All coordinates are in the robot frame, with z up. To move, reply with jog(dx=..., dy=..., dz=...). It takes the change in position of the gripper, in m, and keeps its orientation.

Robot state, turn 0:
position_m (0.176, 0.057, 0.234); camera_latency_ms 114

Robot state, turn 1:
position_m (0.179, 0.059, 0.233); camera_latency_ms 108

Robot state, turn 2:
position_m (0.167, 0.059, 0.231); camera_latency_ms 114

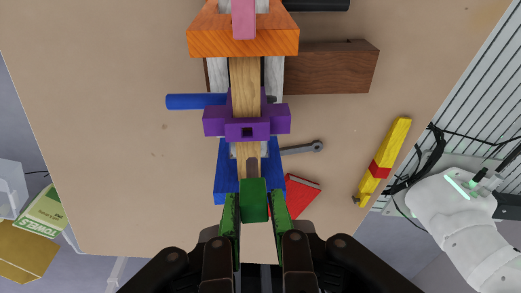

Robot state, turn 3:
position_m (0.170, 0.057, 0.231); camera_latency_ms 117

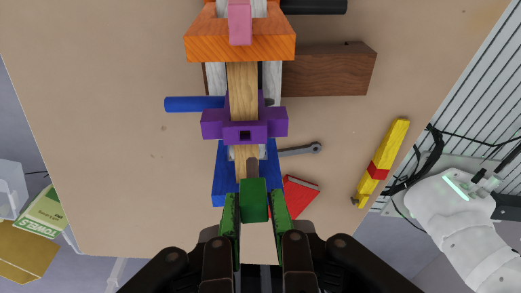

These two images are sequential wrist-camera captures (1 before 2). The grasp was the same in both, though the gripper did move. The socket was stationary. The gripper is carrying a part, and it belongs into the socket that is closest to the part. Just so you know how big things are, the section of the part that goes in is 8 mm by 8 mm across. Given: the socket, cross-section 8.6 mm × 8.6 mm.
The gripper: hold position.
jog(dx=0.000, dy=0.000, dz=0.000)
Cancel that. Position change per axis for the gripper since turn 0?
(-0.006, 0.000, -0.003)
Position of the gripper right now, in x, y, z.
(0.170, 0.057, 0.231)
